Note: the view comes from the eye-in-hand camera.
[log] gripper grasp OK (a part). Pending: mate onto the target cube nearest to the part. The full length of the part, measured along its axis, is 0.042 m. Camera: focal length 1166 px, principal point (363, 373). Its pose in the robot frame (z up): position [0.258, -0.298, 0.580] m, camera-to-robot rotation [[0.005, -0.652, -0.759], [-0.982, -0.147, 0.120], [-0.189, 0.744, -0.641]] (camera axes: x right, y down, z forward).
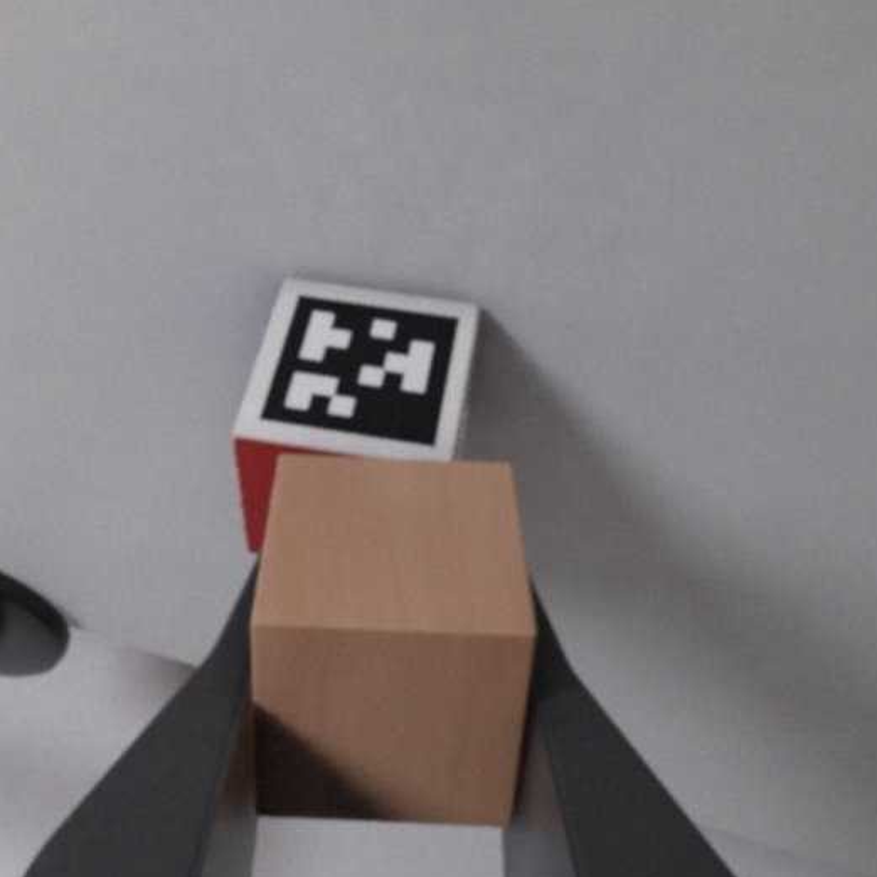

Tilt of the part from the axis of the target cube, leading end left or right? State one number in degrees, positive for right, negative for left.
-6
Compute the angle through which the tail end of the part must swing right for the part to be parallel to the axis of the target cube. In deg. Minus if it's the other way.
-6
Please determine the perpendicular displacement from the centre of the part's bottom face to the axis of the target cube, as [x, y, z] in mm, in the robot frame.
[-12.4, 11.9, 0.0]
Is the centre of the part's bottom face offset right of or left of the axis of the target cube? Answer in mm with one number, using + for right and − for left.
10
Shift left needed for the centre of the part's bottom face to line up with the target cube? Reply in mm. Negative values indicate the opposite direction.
10
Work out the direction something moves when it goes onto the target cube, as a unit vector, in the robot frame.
[0.00, 0.00, -1.00]
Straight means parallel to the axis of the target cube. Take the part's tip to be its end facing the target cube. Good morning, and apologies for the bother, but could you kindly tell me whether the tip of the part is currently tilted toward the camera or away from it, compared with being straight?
Away
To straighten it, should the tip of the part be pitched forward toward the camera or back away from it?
The tip should be pitched forward toward the camera.
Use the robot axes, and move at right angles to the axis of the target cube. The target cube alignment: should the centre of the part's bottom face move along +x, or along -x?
-x
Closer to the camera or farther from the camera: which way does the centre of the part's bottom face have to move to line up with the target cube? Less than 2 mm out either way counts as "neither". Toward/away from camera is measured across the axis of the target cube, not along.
Farther
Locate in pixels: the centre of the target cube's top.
(340, 515)
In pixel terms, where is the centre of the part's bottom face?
(391, 549)
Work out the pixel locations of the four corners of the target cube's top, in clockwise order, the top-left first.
(228, 433), (451, 469), (439, 587), (245, 554)
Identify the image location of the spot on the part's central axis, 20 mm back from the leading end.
(389, 627)
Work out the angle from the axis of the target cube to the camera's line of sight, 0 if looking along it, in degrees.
57
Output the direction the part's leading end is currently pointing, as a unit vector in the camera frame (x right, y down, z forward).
[0.03, -0.49, 0.87]
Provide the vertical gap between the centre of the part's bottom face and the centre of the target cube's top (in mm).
13
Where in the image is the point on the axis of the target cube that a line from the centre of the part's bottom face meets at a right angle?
(325, 574)
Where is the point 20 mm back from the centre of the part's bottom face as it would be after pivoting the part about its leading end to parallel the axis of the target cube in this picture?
(369, 652)
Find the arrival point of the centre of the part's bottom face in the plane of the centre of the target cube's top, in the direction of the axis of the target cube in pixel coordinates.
(403, 487)
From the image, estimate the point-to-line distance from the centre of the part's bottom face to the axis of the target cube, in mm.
17
